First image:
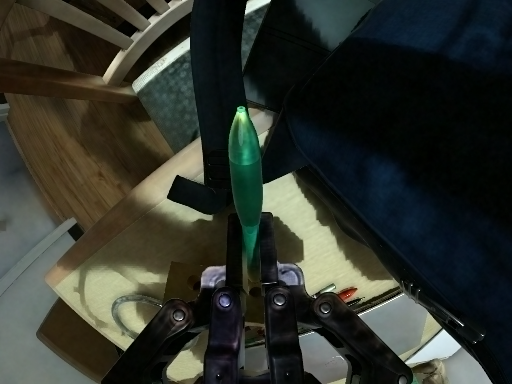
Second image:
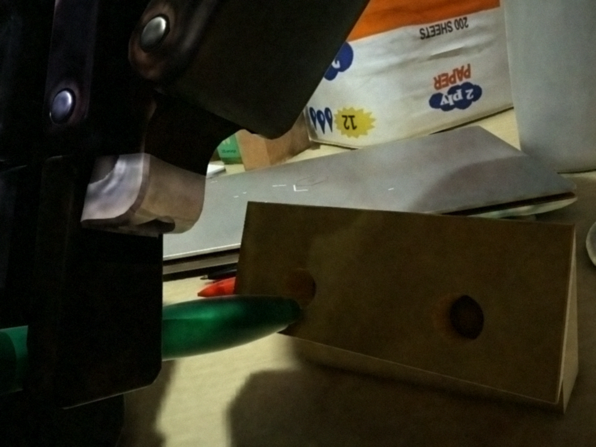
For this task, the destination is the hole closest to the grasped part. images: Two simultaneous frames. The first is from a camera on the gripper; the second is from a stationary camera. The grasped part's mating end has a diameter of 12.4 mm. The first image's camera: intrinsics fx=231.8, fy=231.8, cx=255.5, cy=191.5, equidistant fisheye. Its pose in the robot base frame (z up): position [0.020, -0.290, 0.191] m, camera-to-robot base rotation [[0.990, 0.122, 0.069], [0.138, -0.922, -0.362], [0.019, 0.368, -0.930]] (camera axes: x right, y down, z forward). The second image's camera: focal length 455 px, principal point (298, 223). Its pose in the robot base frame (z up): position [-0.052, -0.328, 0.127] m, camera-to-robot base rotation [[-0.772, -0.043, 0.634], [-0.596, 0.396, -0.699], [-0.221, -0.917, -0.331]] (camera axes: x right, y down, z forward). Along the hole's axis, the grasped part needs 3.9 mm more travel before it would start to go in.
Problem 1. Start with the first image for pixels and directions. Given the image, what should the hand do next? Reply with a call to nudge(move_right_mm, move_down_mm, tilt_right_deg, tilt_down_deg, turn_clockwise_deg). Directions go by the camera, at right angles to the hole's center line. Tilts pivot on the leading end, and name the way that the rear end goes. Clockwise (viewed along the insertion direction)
nudge(0.7, 6.9, 2, 4, 0)
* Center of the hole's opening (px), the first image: (256, 289)
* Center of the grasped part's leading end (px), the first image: (255, 279)
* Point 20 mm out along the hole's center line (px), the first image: (256, 283)
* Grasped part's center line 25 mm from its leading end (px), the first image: (254, 268)
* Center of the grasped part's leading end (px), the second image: (291, 310)
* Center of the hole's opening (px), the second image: (297, 288)
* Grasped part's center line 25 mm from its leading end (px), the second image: (243, 318)
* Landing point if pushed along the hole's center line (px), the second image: (297, 310)
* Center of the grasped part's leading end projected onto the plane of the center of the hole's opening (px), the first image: (255, 280)
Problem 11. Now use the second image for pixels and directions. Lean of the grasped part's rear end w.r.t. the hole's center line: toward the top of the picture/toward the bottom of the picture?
Down
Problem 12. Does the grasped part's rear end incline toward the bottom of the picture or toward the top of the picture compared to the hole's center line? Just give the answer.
Down
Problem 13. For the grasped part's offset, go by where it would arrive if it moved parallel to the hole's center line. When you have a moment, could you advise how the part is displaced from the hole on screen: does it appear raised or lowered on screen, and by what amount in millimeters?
Lowered, 7.0 mm
